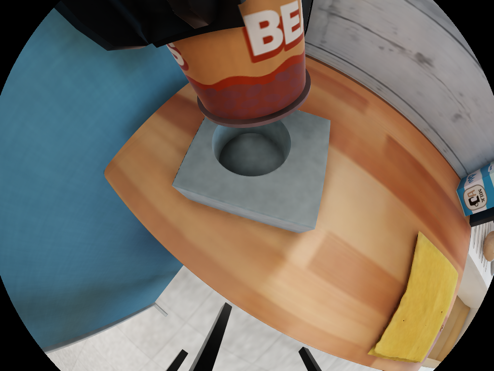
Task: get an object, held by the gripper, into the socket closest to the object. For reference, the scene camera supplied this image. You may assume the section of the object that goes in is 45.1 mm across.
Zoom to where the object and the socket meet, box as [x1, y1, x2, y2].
[130, 10, 340, 220]
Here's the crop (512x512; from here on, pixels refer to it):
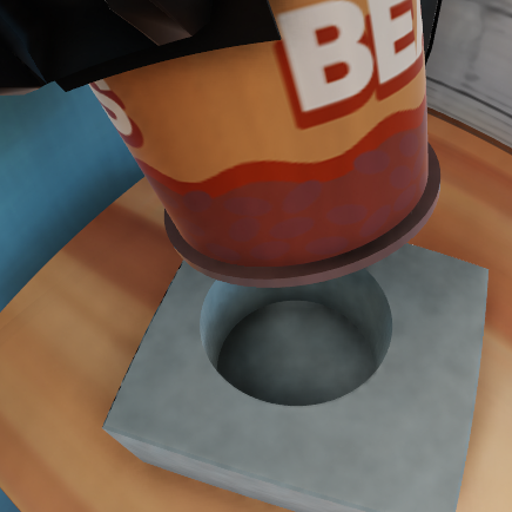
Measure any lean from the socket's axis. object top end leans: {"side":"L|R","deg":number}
{"side":"L","deg":12}
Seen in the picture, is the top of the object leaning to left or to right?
left
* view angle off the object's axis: 53 deg
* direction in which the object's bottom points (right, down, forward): [0.23, 0.34, 0.91]
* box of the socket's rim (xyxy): [200, 244, 392, 405]
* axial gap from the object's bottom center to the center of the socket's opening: 40 mm
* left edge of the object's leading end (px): [170, 206]
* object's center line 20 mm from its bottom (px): [266, 74]
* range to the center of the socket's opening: 10.5 cm
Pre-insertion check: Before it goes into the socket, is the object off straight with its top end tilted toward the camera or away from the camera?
Its top end is tilted 2° away from the camera.
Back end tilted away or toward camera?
away
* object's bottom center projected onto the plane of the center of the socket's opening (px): [296, 313]
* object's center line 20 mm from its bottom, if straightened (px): [298, 72]
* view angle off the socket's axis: 33 deg
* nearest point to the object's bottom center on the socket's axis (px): [297, 182]
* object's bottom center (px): [298, 180]
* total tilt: 12 deg
